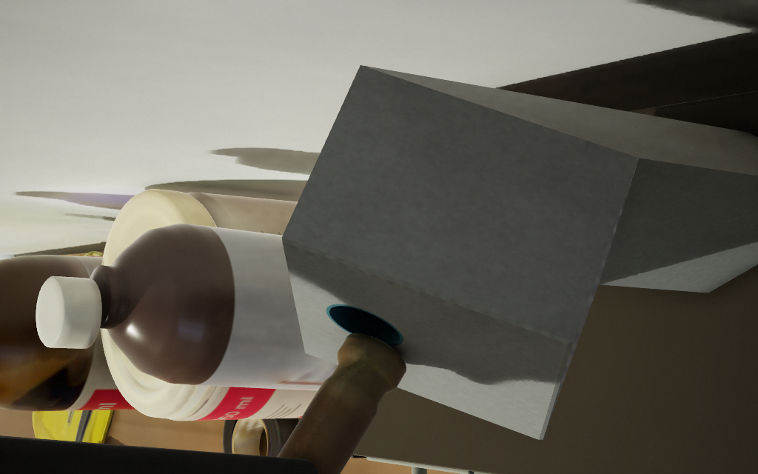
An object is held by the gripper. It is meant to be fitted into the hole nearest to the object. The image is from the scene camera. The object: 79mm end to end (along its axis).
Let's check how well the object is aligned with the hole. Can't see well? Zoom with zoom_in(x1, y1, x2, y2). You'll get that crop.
zoom_in(250, 224, 500, 474)
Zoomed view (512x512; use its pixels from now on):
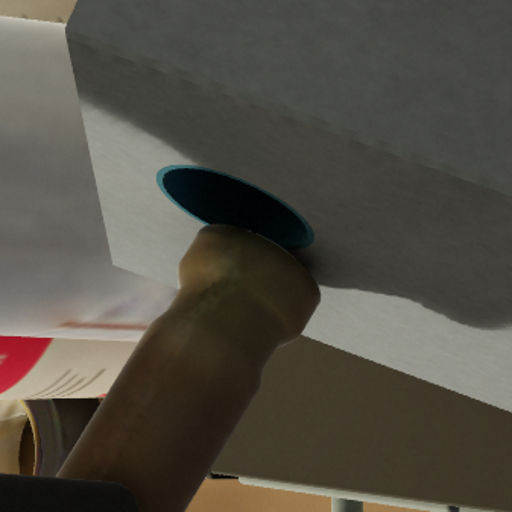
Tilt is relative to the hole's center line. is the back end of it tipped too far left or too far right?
left
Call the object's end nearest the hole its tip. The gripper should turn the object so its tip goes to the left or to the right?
So the tip goes to the left.
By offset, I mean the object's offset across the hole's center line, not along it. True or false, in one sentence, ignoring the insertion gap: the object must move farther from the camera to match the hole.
False, it must not move farther from the camera.
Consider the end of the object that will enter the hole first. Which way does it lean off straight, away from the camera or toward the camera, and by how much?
Away from the camera, 6°
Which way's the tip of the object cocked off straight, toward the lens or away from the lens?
Away
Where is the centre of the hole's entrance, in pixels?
(234, 208)
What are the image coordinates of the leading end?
(263, 258)
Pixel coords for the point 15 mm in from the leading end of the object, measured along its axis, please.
(193, 383)
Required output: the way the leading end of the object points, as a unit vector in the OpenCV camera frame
[0.45, -0.77, 0.45]
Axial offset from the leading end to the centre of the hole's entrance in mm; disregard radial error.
1 mm
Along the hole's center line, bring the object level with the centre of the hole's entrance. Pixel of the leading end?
(268, 247)
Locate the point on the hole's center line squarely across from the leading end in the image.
(229, 219)
